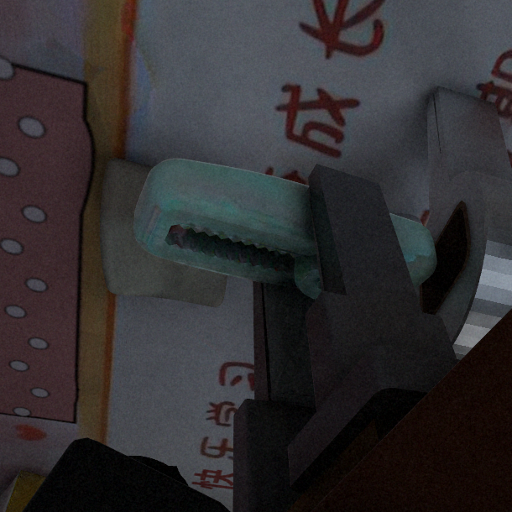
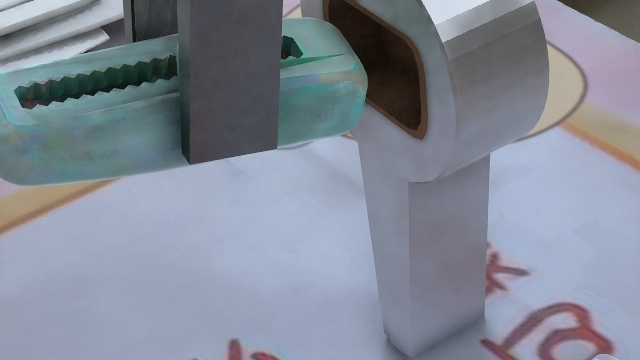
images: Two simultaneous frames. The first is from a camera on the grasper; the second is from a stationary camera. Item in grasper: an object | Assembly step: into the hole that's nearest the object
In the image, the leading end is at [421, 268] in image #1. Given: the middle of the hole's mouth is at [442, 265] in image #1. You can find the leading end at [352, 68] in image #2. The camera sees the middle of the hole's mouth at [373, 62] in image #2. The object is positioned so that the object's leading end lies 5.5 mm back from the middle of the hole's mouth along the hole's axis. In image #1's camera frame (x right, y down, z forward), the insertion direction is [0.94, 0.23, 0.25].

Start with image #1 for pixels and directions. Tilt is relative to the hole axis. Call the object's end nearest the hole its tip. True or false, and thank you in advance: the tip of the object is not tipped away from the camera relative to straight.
False
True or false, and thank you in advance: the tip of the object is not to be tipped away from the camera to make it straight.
True
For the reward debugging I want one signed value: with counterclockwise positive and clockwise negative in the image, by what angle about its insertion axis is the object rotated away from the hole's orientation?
-7°
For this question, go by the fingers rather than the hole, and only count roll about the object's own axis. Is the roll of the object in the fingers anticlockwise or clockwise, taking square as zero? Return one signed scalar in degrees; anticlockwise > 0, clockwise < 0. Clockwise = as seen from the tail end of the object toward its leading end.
-11
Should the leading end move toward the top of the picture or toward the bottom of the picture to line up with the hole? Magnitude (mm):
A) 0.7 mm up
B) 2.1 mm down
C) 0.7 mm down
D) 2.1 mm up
D
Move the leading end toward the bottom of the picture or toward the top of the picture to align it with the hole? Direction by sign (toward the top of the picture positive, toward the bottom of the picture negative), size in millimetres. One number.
2.1
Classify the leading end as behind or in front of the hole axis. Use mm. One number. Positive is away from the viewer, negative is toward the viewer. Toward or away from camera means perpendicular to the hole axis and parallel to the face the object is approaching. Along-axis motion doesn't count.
-0.3
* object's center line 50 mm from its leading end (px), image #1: [232, 222]
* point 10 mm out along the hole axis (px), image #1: [406, 256]
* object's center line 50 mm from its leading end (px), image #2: [94, 115]
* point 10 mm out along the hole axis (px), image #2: [330, 81]
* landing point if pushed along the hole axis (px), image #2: [376, 57]
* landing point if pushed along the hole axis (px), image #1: [441, 272]
